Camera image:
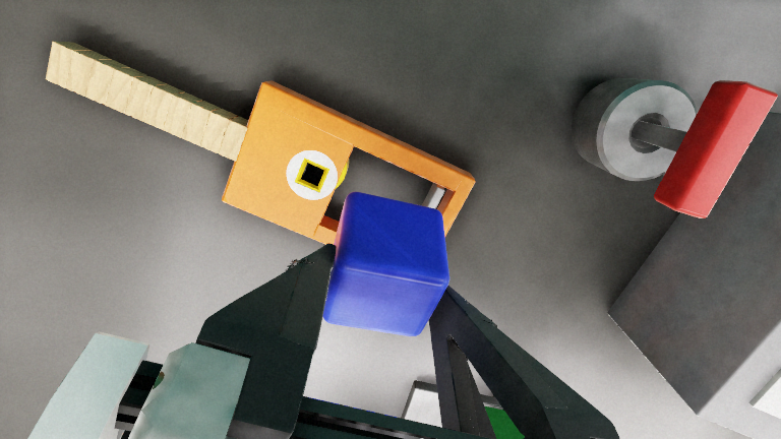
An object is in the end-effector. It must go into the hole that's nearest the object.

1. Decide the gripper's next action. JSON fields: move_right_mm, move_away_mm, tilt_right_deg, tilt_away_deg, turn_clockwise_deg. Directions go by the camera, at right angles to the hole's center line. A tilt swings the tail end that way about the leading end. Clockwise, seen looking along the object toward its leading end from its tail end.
{"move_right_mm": 0.2, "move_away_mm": 0.4, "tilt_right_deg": 1, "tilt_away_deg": -22, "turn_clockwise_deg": 10}
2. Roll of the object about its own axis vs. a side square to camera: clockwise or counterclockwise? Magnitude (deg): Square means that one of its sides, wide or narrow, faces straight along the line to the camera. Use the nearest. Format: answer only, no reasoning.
clockwise, 13°
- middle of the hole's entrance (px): [386, 207]
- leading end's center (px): [385, 229]
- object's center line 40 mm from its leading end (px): [383, 304]
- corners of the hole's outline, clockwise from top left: [353, 144], [455, 191], [415, 264], [318, 224]
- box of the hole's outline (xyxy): [318, 144, 455, 264]
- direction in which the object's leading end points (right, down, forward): [0.01, -0.67, 0.74]
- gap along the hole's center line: 31.1 mm
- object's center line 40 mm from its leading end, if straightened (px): [385, 271]
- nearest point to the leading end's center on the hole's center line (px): [385, 230]
